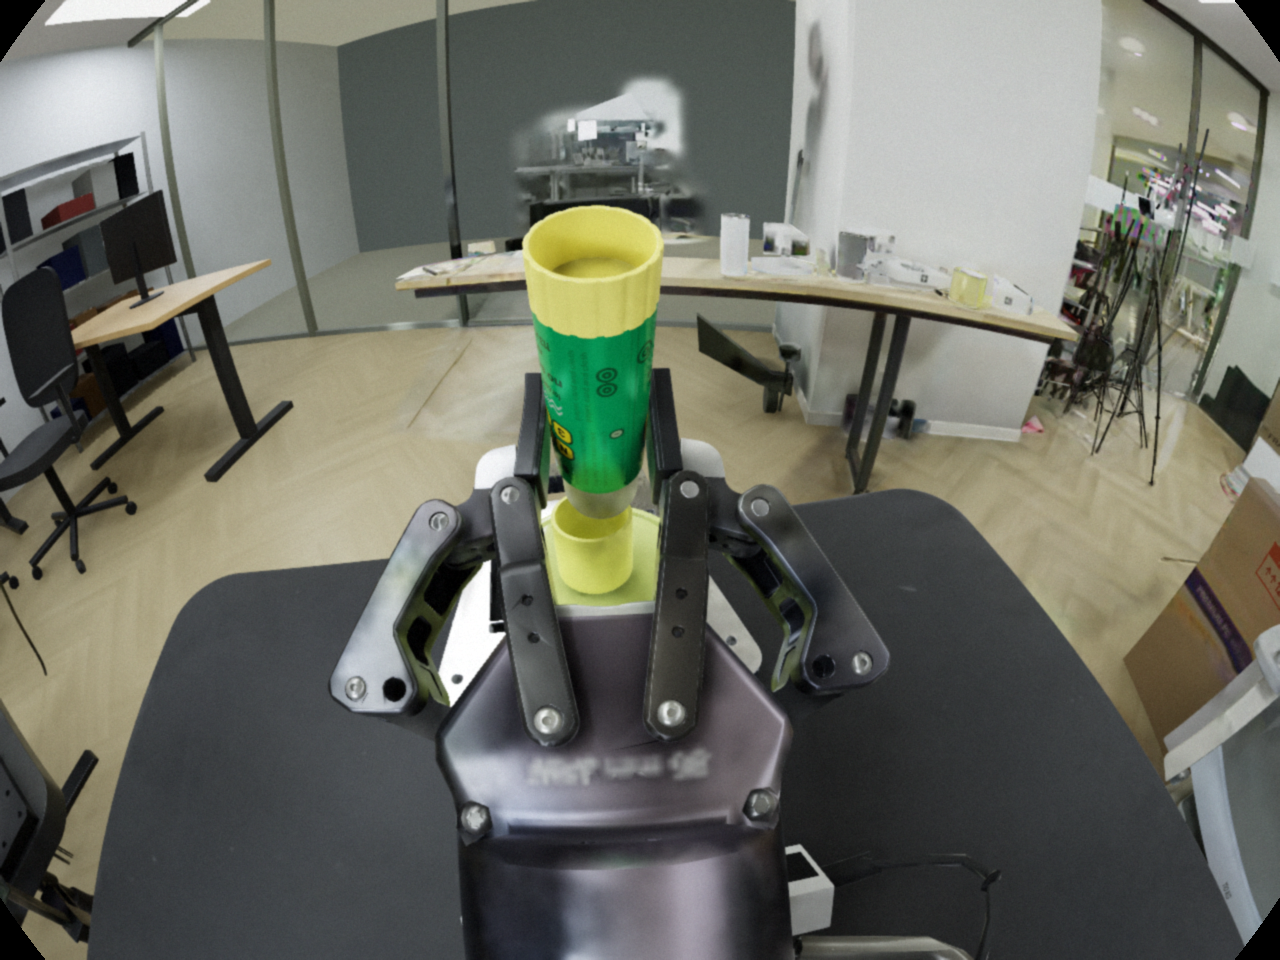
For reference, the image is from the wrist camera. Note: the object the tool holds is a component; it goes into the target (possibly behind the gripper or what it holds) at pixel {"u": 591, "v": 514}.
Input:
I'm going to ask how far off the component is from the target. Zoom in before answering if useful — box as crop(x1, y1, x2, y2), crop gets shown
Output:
crop(370, 160, 760, 550)
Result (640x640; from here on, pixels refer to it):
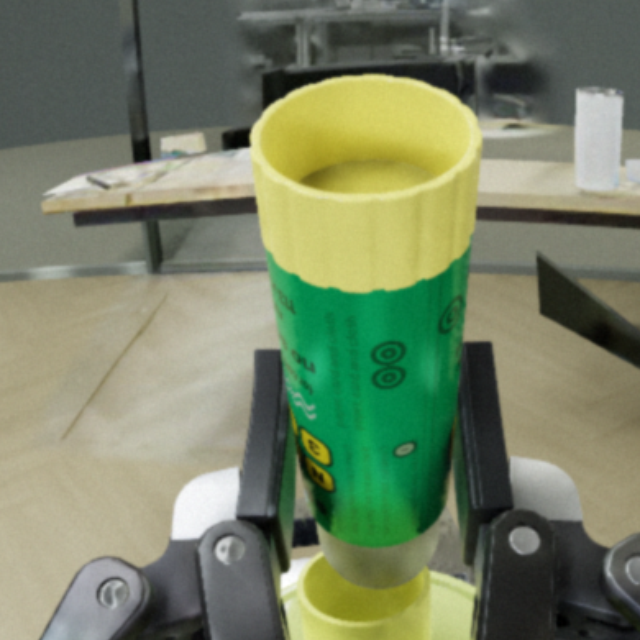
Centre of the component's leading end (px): (379, 542)
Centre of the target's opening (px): (363, 581)
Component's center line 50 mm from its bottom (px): (373, 408)
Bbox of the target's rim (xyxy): [303, 543, 424, 622]
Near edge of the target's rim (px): (365, 622)
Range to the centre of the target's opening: 19.8 cm
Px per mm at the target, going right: 4.4
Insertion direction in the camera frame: [0.00, 0.80, 0.60]
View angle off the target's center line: 50 degrees
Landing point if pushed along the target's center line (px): (380, 564)
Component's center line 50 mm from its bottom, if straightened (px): (368, 341)
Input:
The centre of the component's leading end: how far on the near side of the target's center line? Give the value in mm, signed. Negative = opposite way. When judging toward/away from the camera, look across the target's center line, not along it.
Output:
-5
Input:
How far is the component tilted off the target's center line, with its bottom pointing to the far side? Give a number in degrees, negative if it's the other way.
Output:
23
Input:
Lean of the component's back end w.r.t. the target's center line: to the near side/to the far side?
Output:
Near side
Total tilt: 23 degrees
